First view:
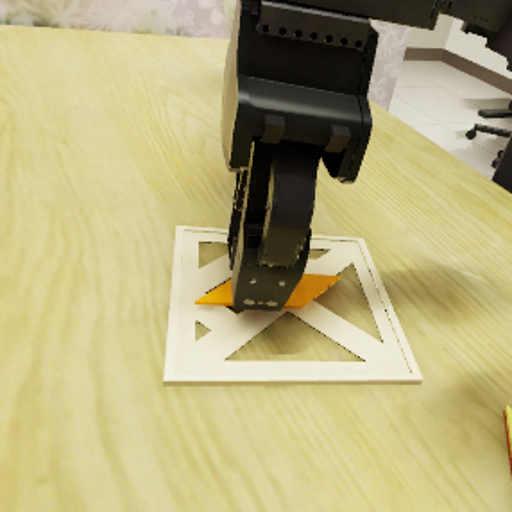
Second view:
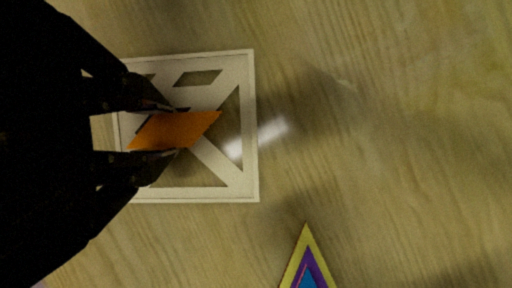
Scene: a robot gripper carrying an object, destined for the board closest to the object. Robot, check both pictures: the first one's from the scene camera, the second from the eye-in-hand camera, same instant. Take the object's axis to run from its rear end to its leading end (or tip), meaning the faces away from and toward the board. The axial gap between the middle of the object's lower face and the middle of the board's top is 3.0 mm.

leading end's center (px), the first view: x=273, y=290
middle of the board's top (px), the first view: x=285, y=295
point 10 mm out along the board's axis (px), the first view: x=287, y=282
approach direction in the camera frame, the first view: [-0.19, 0.79, 0.58]
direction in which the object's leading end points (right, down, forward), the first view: [-0.19, 0.78, 0.59]
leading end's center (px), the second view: x=173, y=130
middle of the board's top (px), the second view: x=183, y=131
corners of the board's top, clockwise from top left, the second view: x=112, y=64, x=248, y=53, x=254, y=197, x=126, y=198
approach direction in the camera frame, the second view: [0.08, -0.09, 0.99]
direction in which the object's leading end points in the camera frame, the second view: [0.08, -0.10, 0.99]
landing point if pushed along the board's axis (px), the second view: x=175, y=130
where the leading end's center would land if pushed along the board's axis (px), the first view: x=272, y=294
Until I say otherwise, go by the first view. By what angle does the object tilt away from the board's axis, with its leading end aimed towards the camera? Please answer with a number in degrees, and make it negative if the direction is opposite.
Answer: 0
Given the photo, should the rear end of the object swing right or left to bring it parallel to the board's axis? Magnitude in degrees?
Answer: 0°
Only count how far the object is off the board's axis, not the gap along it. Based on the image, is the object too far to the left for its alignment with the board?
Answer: Yes
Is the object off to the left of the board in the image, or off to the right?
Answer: It's off to the left.
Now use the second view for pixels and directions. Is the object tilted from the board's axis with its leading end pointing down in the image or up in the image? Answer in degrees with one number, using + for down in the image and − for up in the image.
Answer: 0
